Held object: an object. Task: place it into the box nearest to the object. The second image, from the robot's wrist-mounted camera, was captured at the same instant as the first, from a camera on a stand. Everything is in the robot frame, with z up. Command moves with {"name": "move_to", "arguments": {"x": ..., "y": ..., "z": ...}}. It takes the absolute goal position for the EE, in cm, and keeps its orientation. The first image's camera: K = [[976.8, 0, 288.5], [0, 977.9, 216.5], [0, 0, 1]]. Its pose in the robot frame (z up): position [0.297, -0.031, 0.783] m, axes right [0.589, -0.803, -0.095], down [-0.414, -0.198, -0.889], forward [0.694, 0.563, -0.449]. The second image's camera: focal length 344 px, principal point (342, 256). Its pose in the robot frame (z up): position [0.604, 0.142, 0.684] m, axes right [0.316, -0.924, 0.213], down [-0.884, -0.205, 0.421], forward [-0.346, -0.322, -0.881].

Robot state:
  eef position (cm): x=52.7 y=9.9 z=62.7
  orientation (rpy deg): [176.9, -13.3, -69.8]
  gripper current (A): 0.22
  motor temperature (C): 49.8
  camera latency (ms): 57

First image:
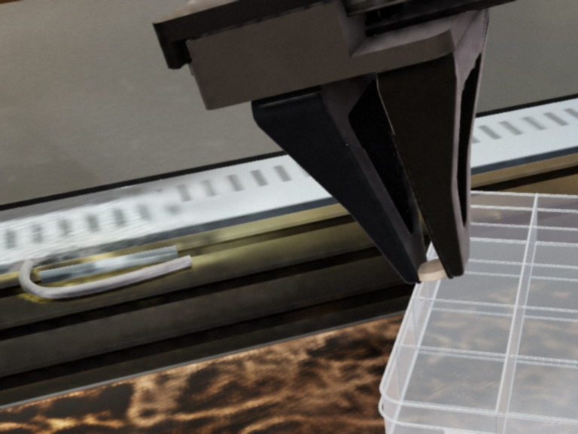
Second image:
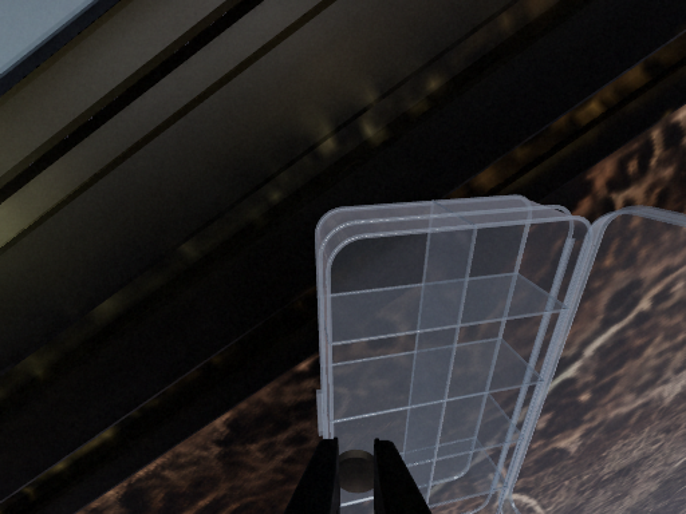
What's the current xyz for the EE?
x=52.7 y=9.9 z=62.7
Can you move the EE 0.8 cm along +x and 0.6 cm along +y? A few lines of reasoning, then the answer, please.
Now at x=52.7 y=9.9 z=62.7
Move by x=0.8 y=0.6 z=0.0
x: 52.7 + 0.8 = 53.5
y: 9.9 + 0.6 = 10.5
z: 62.7 + 0.0 = 62.7
Final answer: {"name": "move_to", "arguments": {"x": 53.5, "y": 10.5, "z": 62.7}}
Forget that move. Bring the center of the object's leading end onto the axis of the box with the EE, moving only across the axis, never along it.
{"name": "move_to", "arguments": {"x": 53.3, "y": 9.1, "z": 62.7}}
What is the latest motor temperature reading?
49.8 C
